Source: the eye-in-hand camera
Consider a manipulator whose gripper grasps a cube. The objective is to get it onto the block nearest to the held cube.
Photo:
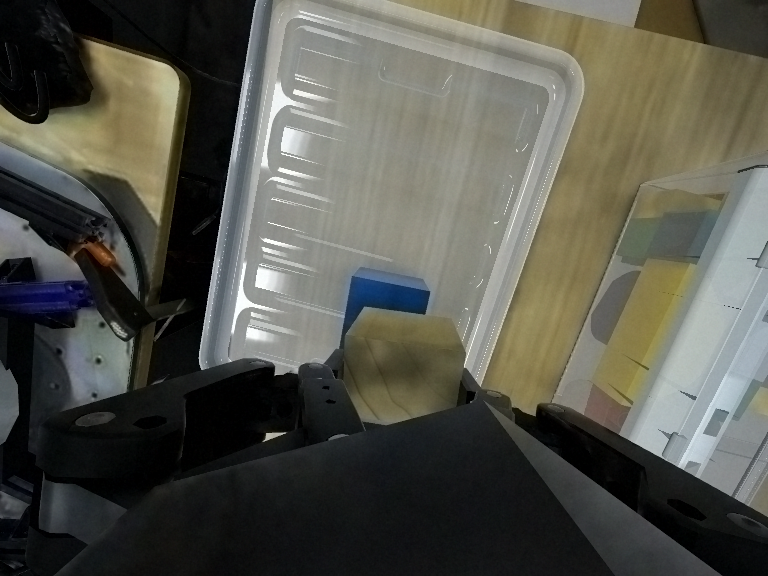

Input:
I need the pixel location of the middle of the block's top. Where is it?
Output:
[383, 321]

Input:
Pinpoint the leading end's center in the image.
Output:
[402, 354]

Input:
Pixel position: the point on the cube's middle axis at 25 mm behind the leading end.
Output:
[400, 374]

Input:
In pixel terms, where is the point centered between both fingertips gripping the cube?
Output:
[398, 376]

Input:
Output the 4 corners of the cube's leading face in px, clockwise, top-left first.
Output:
[364, 306], [452, 318], [438, 402], [355, 388]

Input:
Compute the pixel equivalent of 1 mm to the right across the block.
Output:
1.5

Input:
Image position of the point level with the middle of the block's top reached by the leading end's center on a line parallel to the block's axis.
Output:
[401, 339]

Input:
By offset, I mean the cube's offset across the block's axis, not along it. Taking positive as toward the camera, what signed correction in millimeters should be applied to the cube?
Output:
+12.0 mm

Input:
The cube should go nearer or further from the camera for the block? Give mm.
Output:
Nearer, 12.0 mm.

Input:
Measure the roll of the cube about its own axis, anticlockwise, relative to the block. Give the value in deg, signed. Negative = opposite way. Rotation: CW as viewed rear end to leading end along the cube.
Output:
4

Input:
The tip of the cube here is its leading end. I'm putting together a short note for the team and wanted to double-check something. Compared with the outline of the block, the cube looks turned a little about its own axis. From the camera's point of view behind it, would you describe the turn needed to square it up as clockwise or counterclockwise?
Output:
Clockwise

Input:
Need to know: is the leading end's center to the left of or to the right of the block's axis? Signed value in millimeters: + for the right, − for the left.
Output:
11.7

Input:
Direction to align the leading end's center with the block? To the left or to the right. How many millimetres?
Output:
left, 11.7 mm

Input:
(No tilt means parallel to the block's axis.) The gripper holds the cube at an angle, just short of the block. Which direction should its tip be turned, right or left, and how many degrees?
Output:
Left, 4 degrees
